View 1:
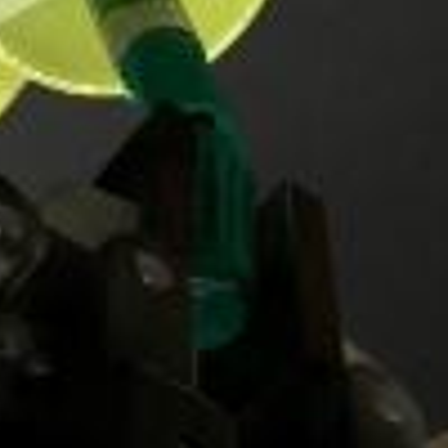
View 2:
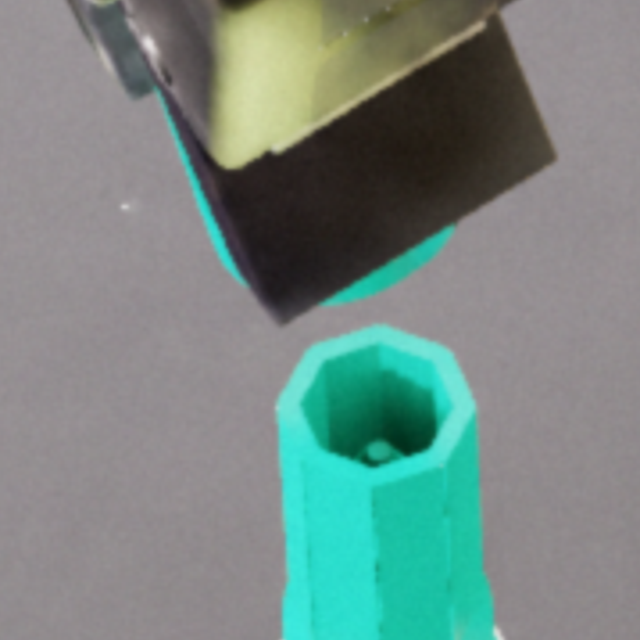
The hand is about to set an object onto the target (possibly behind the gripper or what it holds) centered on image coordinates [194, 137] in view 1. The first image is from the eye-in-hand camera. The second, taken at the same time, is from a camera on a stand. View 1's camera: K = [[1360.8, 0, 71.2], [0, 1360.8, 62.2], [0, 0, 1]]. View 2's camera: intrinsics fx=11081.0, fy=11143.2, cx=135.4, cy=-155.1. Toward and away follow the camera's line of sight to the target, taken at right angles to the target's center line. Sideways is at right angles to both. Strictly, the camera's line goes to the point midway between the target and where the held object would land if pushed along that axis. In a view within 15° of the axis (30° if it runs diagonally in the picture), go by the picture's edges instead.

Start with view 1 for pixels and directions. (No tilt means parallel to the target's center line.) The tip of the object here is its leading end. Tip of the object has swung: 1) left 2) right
2

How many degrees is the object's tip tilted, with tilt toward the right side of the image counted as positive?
12°

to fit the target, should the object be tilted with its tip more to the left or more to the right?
left

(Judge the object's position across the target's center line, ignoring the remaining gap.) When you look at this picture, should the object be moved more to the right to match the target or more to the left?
right

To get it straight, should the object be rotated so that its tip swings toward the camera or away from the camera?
Away from the camera

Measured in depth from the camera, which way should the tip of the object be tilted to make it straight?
Away from the camera

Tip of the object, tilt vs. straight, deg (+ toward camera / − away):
2°

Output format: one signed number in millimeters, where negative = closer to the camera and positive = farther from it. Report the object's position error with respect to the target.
-3

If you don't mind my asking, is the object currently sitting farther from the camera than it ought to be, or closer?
closer

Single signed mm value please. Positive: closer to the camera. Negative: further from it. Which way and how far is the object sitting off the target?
3
